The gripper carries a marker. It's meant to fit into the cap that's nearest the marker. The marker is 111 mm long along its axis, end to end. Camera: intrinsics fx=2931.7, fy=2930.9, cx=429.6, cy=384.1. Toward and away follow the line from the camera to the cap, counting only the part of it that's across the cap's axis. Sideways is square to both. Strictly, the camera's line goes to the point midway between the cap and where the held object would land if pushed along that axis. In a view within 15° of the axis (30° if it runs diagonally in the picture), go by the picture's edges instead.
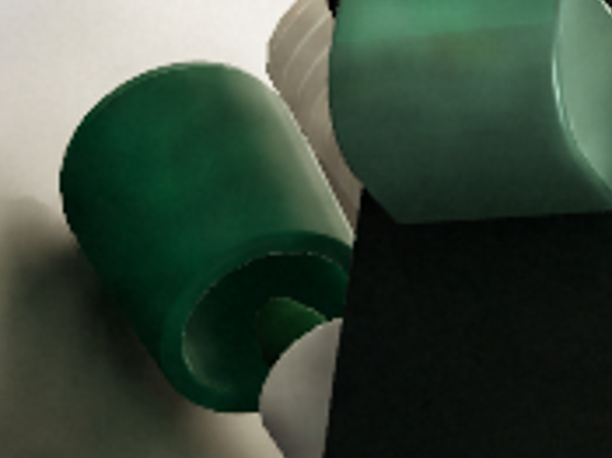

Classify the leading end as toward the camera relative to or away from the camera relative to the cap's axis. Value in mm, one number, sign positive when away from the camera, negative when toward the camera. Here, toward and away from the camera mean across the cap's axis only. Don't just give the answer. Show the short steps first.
Leading end at [271, 313], cap at [271, 326]
Gap along the axis ≈ 3.5 mm
Pushed straight in, it lands at [253, 286]
Its miss has a component of 42.9 px toward the camera
Scale that way ≈ 10.59 px/mm
Offset = 42.9 / 10.59 = 4.1 mm
So: -4.1

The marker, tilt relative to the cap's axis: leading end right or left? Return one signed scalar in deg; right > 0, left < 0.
-6

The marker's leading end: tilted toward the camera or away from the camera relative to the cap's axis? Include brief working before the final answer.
If it were straight, the marker would be seen about 41° from end-on
It's seen about 53° from end-on
Its rear end leans 53 - 41 = 12° away from the camera, so its leading end points toward the camera
So: toward

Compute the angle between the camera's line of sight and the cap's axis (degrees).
41°

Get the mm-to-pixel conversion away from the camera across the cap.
10.5

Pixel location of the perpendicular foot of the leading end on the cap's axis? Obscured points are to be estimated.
[288, 353]

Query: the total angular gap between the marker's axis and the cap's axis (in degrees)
14°
